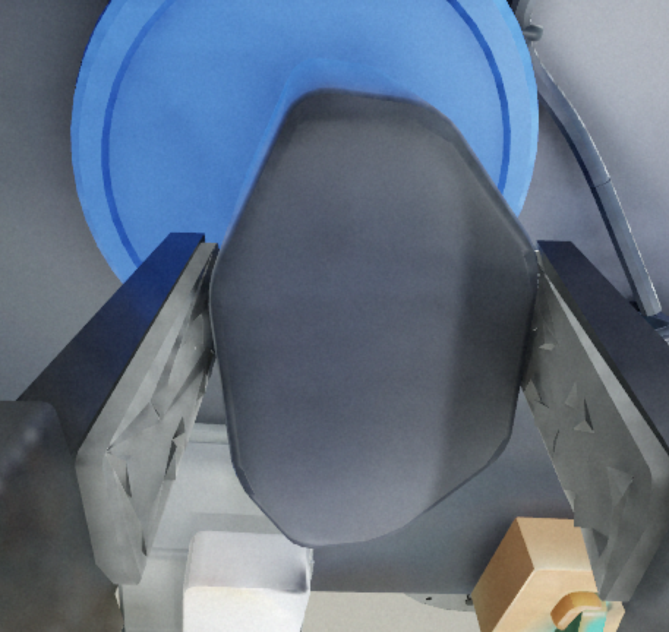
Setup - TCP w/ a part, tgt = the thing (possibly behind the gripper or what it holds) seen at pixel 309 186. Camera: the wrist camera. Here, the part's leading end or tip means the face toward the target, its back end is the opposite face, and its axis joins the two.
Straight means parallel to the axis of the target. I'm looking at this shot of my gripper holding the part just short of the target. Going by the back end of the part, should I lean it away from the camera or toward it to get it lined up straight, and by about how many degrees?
Away from the camera, 10°
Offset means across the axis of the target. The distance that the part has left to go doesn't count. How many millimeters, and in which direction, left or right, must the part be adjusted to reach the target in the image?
6 mm, left
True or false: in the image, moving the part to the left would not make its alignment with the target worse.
True
